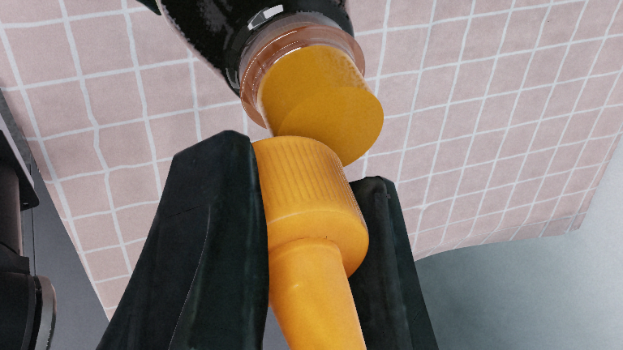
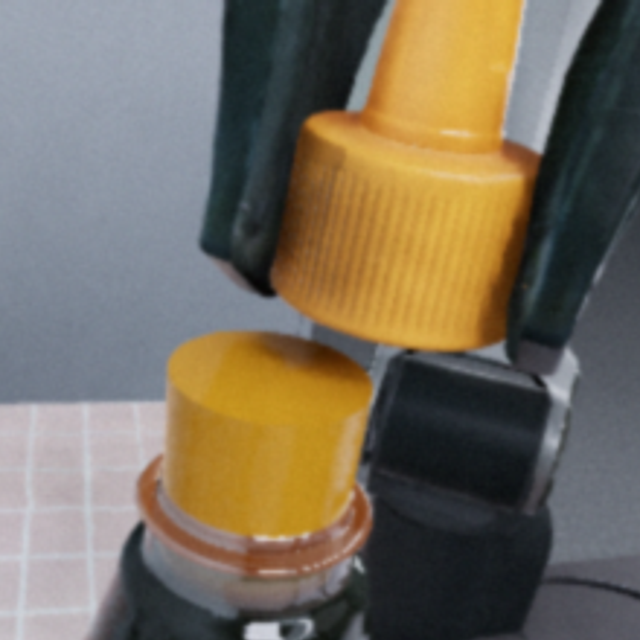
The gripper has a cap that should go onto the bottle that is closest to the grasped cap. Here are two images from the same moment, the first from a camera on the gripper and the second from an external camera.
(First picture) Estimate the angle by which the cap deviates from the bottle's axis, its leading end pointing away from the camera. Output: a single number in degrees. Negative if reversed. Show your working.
If it were straight, the cap would be seen about 49° from end-on
It's seen about 48° from end-on
Its back end leans 49 - 48 = 1° nearer to the camera, so its leading end points further from the camera
Answer: 1
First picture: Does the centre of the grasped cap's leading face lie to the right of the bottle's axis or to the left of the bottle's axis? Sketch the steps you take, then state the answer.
Leading end at [272, 190], bottle at [331, 133]
Gap along the axis ≈ 8.2 mm
Pushed straight on, it lands at [261, 164]
Its miss has a component of 76.1 px to the left
Scale that way ≈ 4.51 px/mm
Offset = 76.1 / 4.51 = 16.9 mm
Answer: Left
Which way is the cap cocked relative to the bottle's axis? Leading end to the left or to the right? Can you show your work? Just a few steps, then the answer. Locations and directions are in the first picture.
Leading end at [272, 190]
30 mm back along its center line: [313, 307]
If it were straight, that would be at [318, 306]
The difference has a component of 4.7 px to the left
At about 5.5 px/mm, that's 4.7 / 5.5 = 0.9 mm
Its back end leans asin(0.9 / 30) = 2° that way, so its leading end points to the right
Answer: Right
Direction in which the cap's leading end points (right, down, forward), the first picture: [-0.29, -0.69, 0.66]
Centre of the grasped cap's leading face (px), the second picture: [391, 297]
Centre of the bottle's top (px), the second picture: [270, 372]
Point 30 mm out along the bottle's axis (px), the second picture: [304, 121]
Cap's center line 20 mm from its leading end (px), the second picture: [429, 137]
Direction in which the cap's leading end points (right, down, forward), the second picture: [-0.14, 0.86, 0.49]
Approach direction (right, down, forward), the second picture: [-0.11, 0.86, 0.50]
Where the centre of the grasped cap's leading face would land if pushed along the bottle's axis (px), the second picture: [379, 355]
